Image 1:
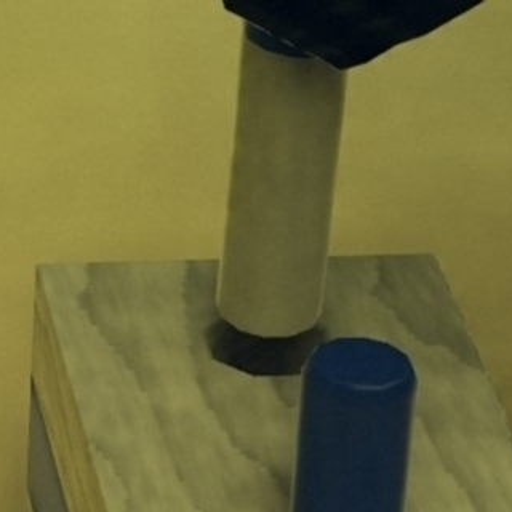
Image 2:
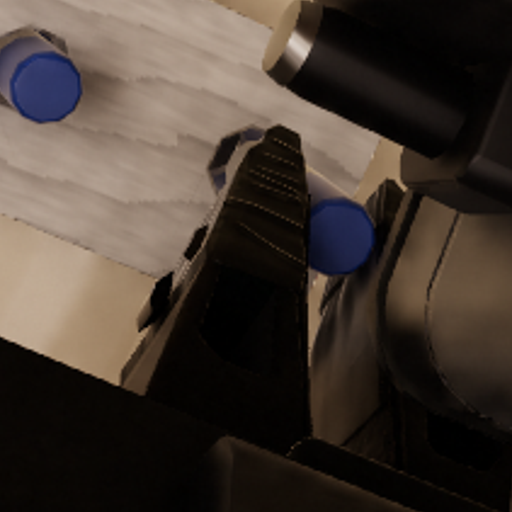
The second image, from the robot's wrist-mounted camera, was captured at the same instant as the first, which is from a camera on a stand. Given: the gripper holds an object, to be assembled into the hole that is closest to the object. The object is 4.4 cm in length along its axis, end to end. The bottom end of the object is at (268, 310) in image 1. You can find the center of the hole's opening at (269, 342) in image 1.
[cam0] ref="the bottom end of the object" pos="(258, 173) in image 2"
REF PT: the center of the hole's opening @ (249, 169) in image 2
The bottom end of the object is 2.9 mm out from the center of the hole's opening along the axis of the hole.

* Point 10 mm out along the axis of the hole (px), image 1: (277, 239)
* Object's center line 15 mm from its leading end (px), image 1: (284, 158)
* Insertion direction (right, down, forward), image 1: [-0.10, 0.82, 0.56]
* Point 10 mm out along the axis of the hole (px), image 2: (269, 183)
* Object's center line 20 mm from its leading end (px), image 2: (291, 199)
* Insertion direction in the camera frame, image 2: [-0.28, -0.09, 0.95]
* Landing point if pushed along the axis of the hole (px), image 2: (253, 169)
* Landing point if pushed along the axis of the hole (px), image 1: (265, 340)
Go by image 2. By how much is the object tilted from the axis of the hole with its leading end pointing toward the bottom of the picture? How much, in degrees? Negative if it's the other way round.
1.0
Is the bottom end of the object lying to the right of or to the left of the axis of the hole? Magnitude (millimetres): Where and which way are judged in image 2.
0 mm
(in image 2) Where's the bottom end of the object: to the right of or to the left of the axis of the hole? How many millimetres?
0 mm
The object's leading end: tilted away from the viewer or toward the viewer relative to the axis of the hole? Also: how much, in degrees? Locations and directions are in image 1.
Away, 3.1°
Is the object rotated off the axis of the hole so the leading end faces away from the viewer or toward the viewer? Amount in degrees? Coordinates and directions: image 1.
Away, 3.1°
